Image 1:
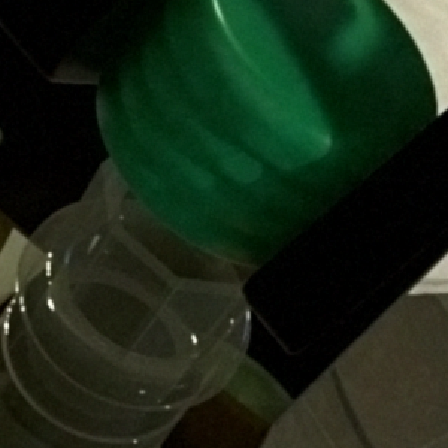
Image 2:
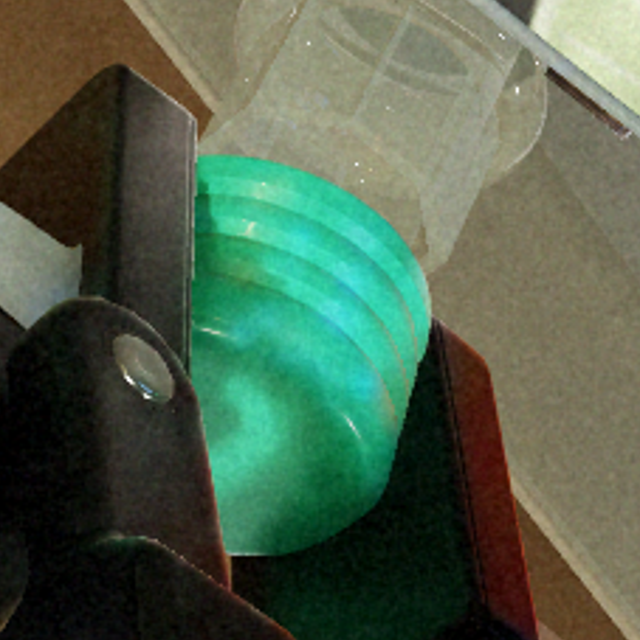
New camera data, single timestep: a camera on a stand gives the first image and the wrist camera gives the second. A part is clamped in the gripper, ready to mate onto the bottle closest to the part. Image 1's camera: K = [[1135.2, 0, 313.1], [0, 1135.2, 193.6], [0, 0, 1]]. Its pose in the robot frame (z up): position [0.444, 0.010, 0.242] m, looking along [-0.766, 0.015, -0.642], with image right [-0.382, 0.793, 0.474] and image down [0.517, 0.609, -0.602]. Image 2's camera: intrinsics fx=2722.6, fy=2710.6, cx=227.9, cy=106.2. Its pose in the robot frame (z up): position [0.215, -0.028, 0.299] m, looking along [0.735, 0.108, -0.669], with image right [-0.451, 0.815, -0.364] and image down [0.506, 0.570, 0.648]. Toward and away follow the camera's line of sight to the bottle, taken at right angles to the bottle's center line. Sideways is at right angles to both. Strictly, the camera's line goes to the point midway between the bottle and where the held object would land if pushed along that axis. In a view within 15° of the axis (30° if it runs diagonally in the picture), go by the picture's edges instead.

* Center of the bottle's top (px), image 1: (199, 211)
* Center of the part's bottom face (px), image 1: (219, 152)
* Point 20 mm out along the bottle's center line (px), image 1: (295, 72)
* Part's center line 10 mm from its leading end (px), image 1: (280, 85)
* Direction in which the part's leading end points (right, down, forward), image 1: [-0.58, 0.56, 0.60]
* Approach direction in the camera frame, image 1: [-0.47, 0.60, 0.64]
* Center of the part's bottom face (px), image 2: (259, 273)
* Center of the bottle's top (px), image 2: (319, 204)
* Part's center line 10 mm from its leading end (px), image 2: (226, 376)
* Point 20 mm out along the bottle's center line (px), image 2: (222, 396)
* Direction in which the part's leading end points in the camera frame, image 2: [0.25, -0.68, 0.69]
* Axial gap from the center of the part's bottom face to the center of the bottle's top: 8.3 mm
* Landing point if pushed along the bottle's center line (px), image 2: (299, 198)
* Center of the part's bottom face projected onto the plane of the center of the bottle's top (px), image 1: (183, 205)
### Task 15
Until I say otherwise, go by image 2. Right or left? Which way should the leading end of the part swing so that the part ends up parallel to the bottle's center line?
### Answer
Right
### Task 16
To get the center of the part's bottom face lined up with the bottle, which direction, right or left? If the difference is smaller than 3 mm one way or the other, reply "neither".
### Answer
neither
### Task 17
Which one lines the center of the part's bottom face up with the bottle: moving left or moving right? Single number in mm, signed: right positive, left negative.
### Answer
+1.6
